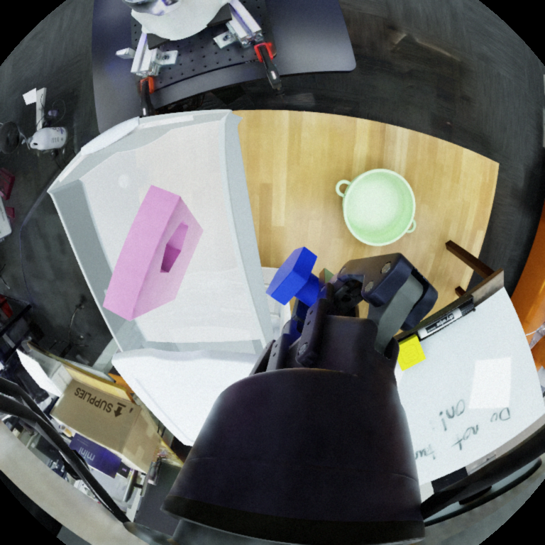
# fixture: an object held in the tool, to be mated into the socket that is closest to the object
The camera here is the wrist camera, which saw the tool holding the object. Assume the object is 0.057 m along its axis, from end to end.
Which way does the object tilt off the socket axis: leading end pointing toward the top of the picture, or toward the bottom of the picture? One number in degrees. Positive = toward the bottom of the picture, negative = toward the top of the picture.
-11.9
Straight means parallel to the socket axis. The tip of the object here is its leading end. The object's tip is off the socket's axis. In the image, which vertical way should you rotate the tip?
Down
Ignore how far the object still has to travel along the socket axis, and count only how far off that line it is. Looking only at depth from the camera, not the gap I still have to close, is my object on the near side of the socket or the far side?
It's on the near side.
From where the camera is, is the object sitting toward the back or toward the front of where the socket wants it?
front
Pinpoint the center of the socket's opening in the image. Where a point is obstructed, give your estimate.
(174, 247)
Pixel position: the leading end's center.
(283, 270)
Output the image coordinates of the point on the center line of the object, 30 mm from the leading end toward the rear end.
(314, 292)
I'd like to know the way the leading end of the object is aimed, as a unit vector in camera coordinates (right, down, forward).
[-0.81, -0.57, -0.15]
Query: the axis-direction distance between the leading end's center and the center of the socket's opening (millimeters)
87 mm
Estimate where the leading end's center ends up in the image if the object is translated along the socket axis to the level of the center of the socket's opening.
(178, 225)
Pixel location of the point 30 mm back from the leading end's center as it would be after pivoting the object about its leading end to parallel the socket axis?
(317, 285)
